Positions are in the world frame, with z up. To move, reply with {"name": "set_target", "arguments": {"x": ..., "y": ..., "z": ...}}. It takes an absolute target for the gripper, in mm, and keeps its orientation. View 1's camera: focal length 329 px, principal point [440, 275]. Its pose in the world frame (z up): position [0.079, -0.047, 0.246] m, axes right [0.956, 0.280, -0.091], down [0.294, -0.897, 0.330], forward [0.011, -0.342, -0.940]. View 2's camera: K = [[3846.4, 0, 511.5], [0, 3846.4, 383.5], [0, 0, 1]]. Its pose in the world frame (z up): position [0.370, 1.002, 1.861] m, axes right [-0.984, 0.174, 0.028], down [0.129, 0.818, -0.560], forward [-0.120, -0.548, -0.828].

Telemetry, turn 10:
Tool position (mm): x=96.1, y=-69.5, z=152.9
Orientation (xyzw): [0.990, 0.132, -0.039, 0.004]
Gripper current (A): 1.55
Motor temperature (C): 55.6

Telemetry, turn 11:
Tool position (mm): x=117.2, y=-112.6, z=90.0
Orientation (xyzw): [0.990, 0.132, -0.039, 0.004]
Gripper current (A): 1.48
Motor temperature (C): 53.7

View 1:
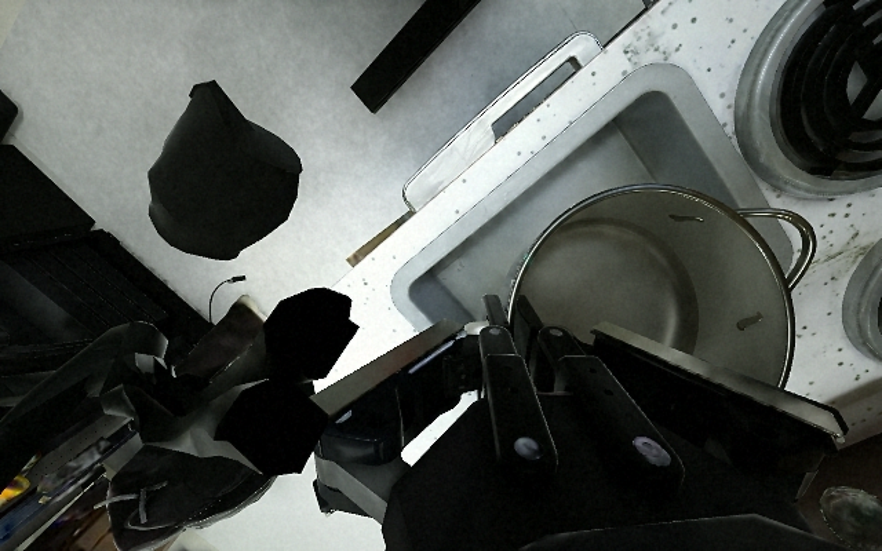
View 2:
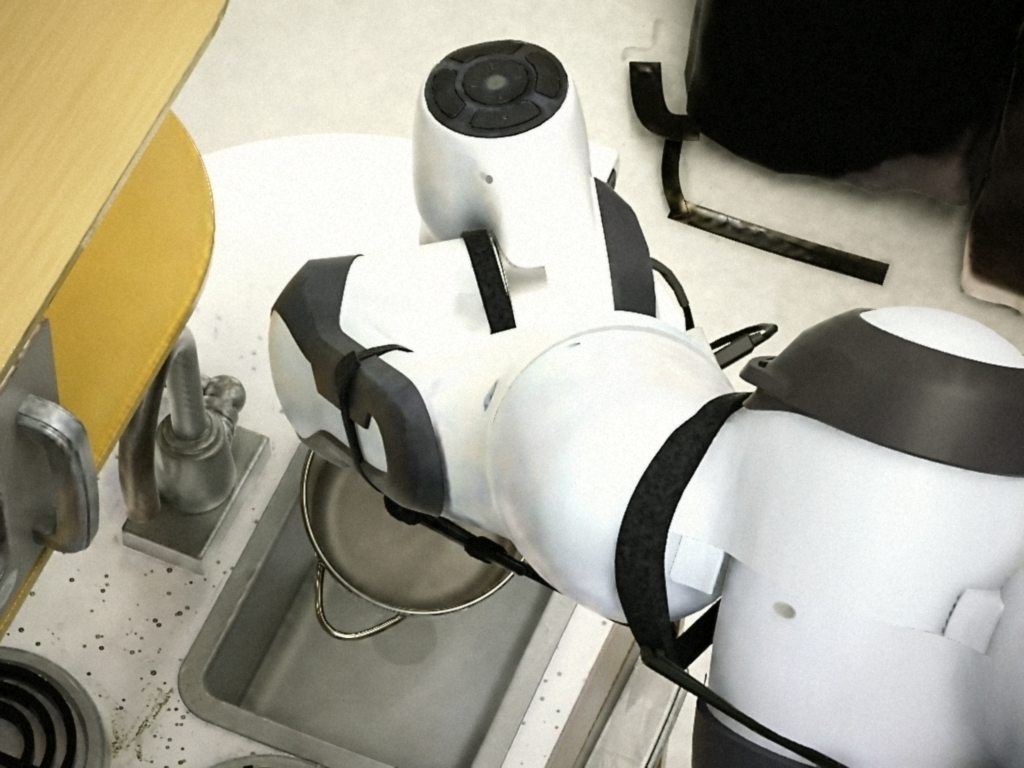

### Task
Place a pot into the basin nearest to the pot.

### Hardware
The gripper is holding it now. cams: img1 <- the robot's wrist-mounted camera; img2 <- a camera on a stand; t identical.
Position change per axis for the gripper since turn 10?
x=21.1, y=-43.1, z=-62.9
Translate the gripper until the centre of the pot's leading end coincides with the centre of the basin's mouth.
{"name": "set_target", "arguments": {"x": 122.8, "y": -105.5, "z": 39.6}}
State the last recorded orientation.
[0.990, 0.132, -0.039, 0.004]
